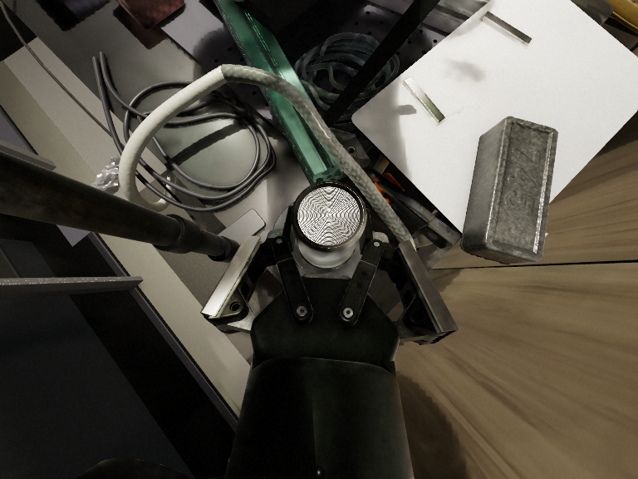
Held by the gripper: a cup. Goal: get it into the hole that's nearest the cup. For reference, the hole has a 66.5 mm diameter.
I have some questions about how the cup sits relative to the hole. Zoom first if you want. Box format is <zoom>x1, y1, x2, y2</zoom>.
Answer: <zoom>270, 170, 420, 320</zoom>
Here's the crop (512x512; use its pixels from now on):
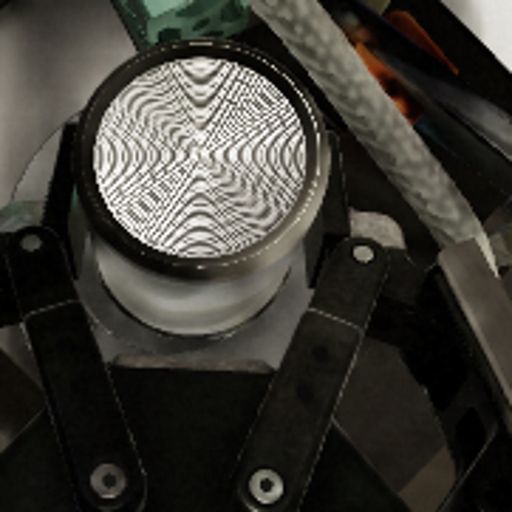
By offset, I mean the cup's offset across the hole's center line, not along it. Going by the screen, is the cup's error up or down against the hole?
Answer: The error is up on the screen.
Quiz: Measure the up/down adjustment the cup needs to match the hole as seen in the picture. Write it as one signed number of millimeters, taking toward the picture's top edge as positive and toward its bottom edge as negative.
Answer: -2.0 mm
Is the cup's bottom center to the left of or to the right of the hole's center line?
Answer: Right
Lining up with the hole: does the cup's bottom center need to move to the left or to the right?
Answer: Left
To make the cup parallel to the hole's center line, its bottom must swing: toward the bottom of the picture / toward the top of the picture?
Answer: Up
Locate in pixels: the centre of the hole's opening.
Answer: (171, 246)
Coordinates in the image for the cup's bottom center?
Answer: (192, 238)
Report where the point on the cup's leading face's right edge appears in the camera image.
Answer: (295, 238)
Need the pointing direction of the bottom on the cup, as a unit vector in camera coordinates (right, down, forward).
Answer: [0.02, 0.27, 0.96]
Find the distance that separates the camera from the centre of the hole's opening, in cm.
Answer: 21.9 cm
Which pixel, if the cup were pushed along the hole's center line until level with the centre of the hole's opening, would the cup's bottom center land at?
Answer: (192, 240)
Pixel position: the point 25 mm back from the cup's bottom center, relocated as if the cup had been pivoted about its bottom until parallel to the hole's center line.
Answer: (195, 223)
